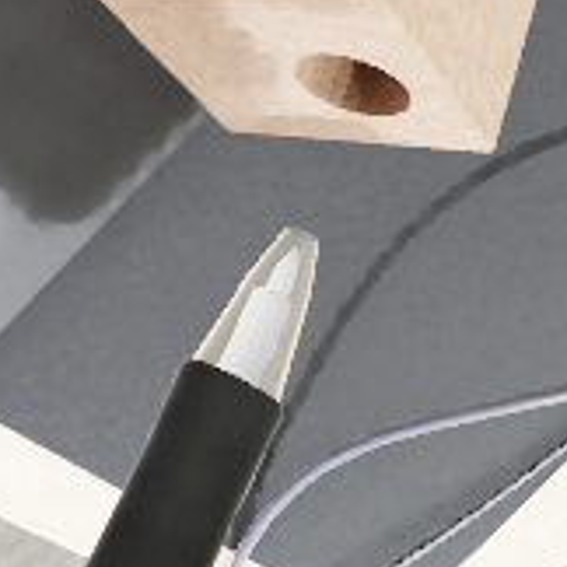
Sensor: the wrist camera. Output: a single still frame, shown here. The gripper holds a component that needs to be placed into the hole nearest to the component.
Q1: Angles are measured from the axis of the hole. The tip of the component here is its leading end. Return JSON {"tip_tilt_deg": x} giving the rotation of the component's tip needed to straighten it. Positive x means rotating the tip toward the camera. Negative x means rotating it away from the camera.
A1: {"tip_tilt_deg": -4}

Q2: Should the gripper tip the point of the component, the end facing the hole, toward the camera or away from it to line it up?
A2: Away from it

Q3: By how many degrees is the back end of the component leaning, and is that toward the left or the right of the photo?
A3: 6°, toward the left.

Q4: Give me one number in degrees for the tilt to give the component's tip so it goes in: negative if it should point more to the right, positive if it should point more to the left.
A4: +6°
